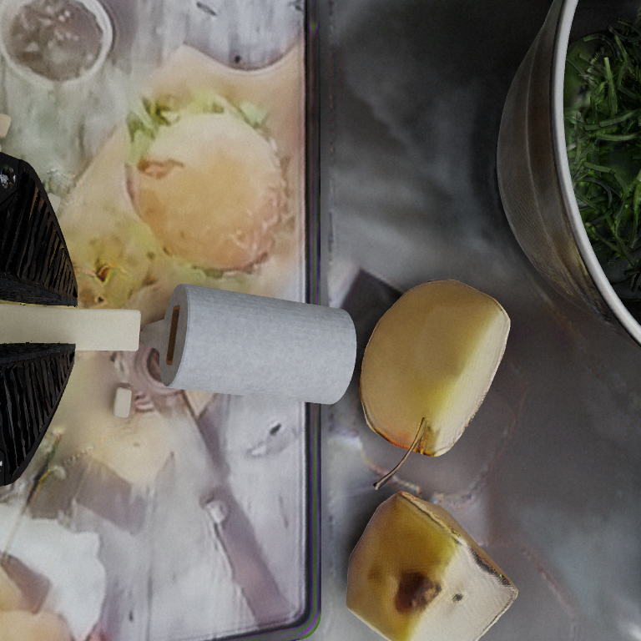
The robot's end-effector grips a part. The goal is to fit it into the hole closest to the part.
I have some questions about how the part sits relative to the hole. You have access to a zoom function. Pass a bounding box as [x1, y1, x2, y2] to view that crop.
[0, 210, 260, 470]
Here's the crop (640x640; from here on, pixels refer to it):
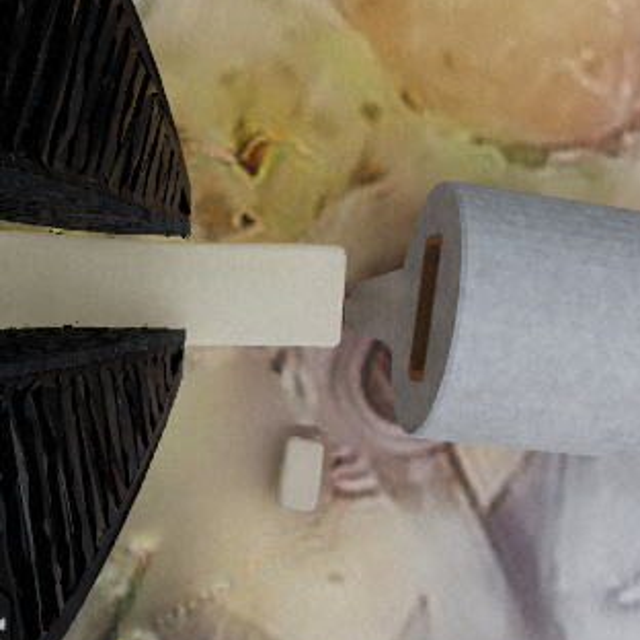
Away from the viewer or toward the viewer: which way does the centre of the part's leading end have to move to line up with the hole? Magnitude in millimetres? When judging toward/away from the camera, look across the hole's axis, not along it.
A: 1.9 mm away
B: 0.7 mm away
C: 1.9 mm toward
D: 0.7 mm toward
C
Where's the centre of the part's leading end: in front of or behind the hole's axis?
Behind
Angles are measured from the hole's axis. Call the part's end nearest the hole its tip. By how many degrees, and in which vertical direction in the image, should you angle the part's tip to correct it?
6° down
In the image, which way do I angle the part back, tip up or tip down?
Tip down
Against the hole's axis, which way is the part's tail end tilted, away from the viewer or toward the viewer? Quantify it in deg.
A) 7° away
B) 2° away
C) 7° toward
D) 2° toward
B
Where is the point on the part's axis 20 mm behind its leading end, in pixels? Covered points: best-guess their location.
(158, 289)
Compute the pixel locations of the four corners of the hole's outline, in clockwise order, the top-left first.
(426, 245), (441, 243), (423, 372), (409, 369)
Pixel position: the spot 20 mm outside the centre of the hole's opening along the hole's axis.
(247, 283)
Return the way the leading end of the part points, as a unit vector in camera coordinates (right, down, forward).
[0.92, 0.04, 0.38]
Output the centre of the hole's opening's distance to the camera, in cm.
21.5 cm
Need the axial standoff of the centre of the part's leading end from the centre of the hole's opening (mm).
9.0
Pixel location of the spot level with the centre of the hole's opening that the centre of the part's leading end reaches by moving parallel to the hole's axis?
(420, 306)
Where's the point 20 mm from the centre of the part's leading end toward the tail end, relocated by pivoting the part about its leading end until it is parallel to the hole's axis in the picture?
(160, 272)
